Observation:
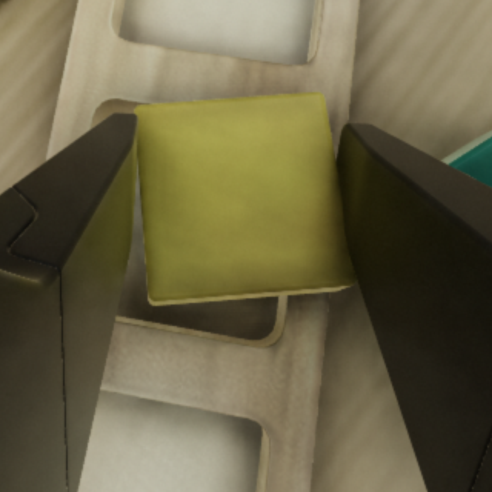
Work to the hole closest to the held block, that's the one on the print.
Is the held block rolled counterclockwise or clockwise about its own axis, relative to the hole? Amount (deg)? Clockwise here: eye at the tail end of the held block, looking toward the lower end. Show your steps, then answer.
Across its lower end, its midline runs from [141, 211] to [325, 197]
Matched to the hole, that would run from [142, 188] to [325, 220]
So it's rolled about 14° counterclockwise
Answer: Counterclockwise, 14 degrees
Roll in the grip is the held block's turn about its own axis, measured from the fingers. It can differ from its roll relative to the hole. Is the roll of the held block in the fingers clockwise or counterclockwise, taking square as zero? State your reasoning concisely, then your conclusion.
Across its lower end, its midline runs from [141, 211] to [325, 197]
Square in the fingers, that would run from [141, 200] to [326, 208]
So it's rolled about 7° counterclockwise
Answer: Counterclockwise
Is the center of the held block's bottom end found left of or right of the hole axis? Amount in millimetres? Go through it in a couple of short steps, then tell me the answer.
Lower end at [233, 204], hole at [184, 217]
Gap along the axis ≈ 5.1 mm
Pushed straight in, it lands at [231, 207]
Its miss has a component of 47.6 px right
Scale that way ≈ 5.6 px/mm
Offset = 47.6 / 5.6 = 8.5 mm
Answer: Right, 8.5 mm
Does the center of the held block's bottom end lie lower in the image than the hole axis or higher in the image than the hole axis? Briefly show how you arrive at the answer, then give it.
Lower end at [233, 204], hole at [184, 217]
Gap along the axis ≈ 5.1 mm
Pushed straight in, it lands at [231, 207]
Its miss has a component of 9.4 px up in the image
Scale that way ≈ 5.62 px/mm
Offset = 9.4 / 5.62 = 1.7 mm
Answer: Higher
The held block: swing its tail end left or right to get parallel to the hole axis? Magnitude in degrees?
Left, 3 degrees
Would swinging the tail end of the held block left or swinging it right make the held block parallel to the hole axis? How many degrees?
Left, 3 degrees
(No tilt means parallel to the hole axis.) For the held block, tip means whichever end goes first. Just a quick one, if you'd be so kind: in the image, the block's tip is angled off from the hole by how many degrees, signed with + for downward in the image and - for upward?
+6°
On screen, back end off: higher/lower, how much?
Higher, 6°
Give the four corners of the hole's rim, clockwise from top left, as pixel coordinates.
[96, 95], [309, 127], [282, 352], [54, 310]
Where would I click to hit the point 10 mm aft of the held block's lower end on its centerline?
[240, 190]
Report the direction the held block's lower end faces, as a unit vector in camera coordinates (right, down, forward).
[0.00, 0.34, 0.94]
